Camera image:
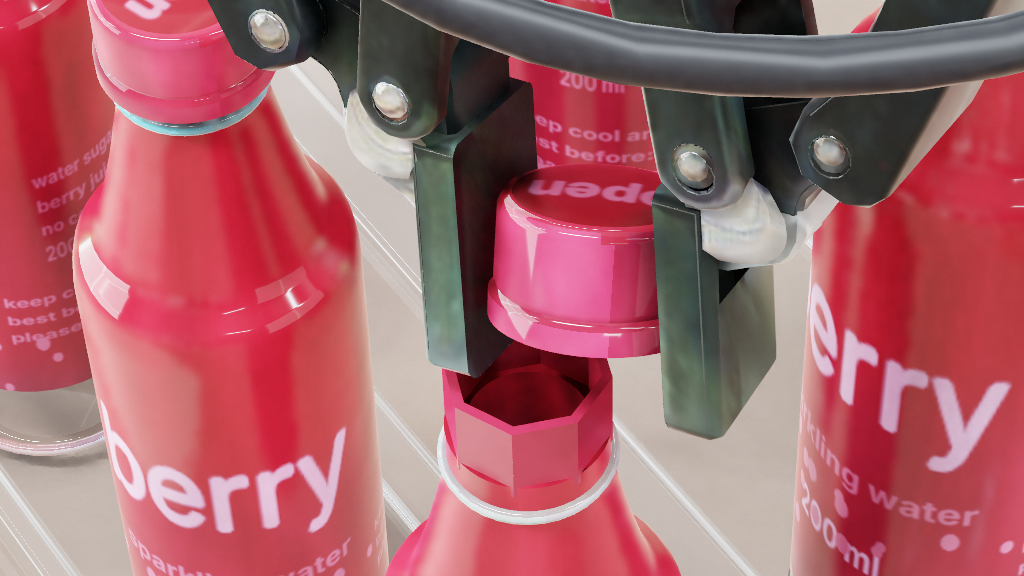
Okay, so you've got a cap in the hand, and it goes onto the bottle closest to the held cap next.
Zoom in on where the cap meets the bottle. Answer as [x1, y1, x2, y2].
[400, 36, 940, 576]
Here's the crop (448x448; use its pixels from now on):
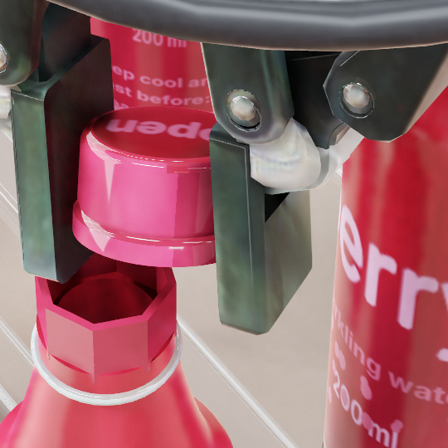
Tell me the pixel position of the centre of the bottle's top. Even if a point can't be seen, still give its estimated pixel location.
[105, 274]
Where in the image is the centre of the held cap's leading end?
[162, 232]
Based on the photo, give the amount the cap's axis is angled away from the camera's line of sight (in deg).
68
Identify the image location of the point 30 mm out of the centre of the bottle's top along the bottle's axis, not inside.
[101, 156]
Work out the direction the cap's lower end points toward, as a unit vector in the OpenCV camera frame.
[-0.05, 0.93, 0.37]
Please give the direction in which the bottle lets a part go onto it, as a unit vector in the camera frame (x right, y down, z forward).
[0.02, 0.64, 0.76]
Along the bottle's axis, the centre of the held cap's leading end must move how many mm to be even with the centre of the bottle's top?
15.7 mm
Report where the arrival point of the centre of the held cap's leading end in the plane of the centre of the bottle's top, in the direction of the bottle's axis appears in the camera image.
[162, 292]
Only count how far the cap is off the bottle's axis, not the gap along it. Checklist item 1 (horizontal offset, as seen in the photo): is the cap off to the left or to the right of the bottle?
Right
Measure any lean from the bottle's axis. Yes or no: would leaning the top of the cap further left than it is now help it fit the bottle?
yes
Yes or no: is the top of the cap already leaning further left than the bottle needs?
no
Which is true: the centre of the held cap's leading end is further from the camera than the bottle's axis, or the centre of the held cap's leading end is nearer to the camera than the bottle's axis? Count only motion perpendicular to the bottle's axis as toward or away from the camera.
nearer
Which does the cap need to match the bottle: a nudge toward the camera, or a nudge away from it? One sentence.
It needs a nudge away from the camera.
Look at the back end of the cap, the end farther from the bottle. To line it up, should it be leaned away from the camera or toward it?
Toward it
